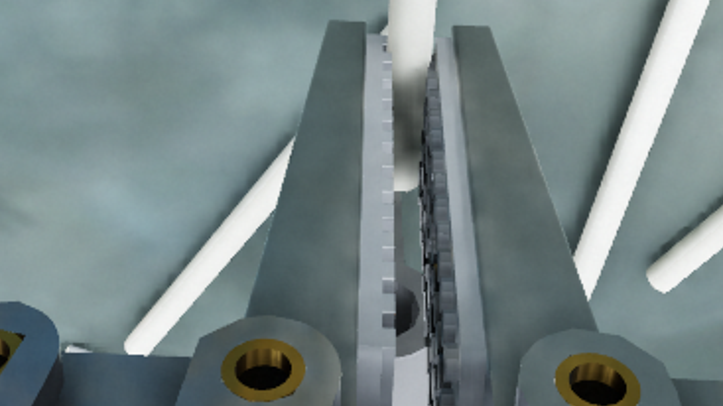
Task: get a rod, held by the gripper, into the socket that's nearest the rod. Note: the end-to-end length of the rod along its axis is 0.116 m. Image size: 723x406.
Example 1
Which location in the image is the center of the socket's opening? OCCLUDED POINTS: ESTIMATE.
(387, 308)

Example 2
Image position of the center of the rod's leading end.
(400, 177)

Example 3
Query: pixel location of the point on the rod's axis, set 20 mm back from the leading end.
(409, 53)

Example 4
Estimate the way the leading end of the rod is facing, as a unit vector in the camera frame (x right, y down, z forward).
[-0.02, 0.82, 0.58]

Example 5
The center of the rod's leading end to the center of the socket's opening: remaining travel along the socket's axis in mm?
33.0 mm

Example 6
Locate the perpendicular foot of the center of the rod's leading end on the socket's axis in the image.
(399, 158)

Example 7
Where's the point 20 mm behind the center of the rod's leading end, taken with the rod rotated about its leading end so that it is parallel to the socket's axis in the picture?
(410, 63)

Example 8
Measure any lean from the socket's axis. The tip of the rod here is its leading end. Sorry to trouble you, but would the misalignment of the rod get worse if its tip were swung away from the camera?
No

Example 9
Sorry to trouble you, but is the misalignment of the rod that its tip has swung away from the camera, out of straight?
No

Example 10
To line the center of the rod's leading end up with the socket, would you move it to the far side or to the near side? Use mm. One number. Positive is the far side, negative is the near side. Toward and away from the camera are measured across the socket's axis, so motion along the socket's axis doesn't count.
3.2

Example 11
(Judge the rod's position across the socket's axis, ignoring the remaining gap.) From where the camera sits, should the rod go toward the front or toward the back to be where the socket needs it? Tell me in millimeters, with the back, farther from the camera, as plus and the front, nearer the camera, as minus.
+3.2 mm
